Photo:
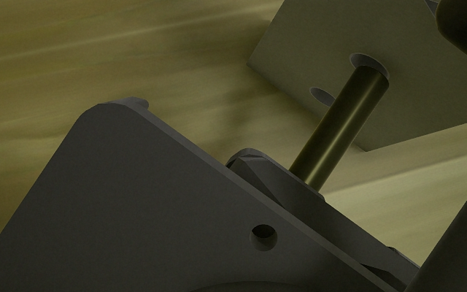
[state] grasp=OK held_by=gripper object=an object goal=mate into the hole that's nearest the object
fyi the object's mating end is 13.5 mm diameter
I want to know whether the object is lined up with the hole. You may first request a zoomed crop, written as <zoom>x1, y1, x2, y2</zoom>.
<zoom>307, 0, 467, 160</zoom>
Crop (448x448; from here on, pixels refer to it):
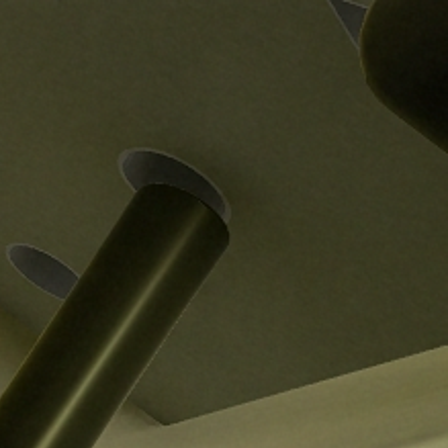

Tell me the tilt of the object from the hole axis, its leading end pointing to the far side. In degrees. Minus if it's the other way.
1

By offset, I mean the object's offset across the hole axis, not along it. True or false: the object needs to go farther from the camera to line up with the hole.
True

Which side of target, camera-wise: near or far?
Near.
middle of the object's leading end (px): (184, 214)
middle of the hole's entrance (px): (173, 188)
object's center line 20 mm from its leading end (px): (105, 337)
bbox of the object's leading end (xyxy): [137, 179, 233, 247]
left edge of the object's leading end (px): (139, 186)
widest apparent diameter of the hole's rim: 117 px
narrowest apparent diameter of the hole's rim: 51 px
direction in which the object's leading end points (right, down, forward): [0.56, -0.80, 0.21]
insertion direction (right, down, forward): [0.57, -0.80, 0.19]
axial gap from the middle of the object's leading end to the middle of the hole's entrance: 6.3 mm
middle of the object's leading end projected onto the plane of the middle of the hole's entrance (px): (210, 176)
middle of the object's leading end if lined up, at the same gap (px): (148, 225)
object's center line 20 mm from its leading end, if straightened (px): (102, 338)
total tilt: 2 degrees
